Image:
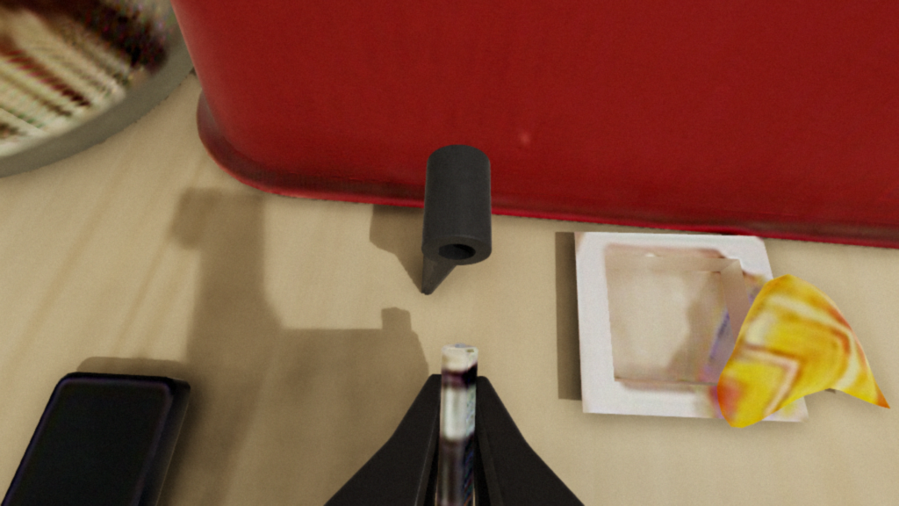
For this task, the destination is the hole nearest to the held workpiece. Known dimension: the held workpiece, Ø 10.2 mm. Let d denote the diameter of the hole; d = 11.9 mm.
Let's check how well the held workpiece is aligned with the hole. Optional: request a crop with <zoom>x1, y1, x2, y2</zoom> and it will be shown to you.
<zoom>280, 180, 580, 480</zoom>
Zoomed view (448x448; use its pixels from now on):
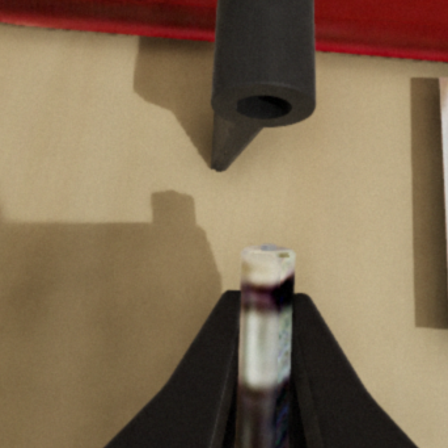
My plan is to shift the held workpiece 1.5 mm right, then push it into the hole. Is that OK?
Not yet. That move goes the wrong way. Swing the held workpiece's rear end 20 deg closer to the camera, pivoting on its leading end. Move the held workpiece 1.5 mm left. Then slide it straight in.
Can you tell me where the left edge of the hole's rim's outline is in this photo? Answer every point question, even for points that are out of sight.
(234, 107)
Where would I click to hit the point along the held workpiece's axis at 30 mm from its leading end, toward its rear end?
(263, 409)
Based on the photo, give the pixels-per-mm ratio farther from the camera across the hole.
2.0
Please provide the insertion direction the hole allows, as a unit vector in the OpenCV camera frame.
[0.03, -0.91, 0.41]
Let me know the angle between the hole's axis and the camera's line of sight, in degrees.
66 deg
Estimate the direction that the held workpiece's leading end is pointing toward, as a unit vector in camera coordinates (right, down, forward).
[0.04, -1.00, 0.07]
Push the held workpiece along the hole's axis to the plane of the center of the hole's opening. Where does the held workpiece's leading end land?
(270, 107)
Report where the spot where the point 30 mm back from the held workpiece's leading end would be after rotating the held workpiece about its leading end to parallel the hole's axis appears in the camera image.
(265, 426)
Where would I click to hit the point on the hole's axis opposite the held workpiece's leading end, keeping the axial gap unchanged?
(260, 244)
